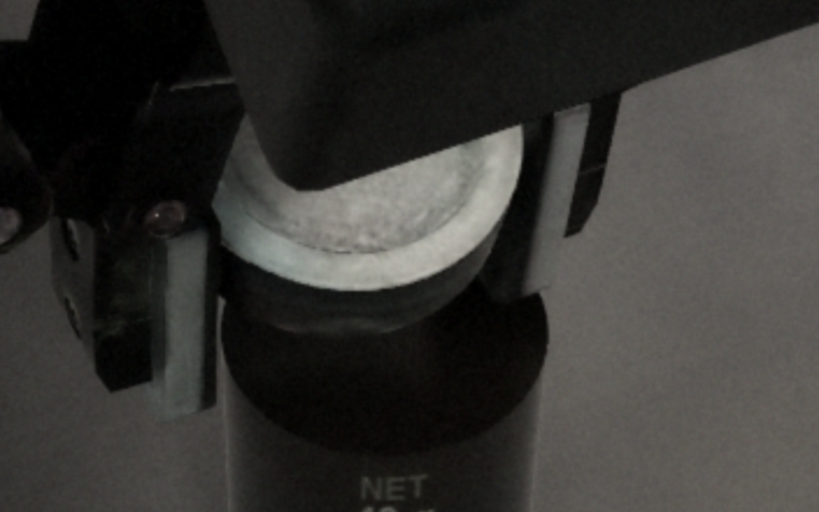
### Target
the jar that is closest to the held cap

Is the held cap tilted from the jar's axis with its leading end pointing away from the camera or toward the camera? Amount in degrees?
away, 15°
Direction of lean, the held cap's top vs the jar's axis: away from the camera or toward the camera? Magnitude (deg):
toward, 15°
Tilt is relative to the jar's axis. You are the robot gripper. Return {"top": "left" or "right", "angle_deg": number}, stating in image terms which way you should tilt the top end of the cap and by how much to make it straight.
{"top": "left", "angle_deg": 8}
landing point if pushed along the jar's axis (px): (330, 325)
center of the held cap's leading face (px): (331, 178)
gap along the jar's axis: 26 mm
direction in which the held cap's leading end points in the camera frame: [-0.21, 0.46, 0.86]
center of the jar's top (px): (385, 326)
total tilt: 17°
